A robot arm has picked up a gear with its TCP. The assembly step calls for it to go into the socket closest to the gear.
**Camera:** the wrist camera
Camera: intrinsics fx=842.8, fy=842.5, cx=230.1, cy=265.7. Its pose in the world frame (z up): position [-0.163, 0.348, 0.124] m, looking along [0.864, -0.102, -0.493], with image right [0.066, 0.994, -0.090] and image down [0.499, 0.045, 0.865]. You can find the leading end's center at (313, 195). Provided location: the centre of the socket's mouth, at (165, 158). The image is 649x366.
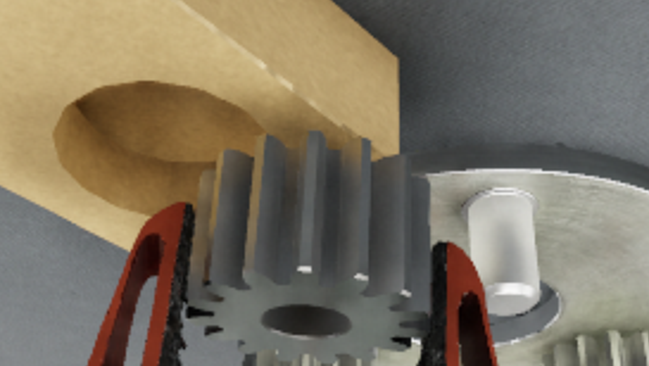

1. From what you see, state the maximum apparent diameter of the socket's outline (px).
228 px
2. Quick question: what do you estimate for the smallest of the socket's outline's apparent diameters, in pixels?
134 px
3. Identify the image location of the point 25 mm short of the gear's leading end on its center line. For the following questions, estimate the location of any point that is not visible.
(305, 321)
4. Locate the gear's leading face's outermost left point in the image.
(199, 183)
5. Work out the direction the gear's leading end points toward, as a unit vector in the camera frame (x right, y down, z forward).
[0.09, -0.90, 0.43]
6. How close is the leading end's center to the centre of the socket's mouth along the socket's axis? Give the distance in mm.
7.0 mm
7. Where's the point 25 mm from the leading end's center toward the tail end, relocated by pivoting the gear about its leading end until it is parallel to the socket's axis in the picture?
(307, 316)
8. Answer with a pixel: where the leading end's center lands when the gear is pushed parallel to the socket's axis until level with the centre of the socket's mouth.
(315, 164)
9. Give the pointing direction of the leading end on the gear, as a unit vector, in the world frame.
[-0.07, 0.01, -1.00]
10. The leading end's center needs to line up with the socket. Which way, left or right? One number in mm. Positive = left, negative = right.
28.3
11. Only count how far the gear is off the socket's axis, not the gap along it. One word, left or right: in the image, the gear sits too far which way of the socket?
right
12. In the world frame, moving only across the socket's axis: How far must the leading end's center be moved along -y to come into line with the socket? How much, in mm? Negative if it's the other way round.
28.4
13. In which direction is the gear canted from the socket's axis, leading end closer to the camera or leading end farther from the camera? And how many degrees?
closer, 4 degrees
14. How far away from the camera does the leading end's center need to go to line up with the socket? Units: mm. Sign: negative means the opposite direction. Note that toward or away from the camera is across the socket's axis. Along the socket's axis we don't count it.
3.0
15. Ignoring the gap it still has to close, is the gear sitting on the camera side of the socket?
Yes
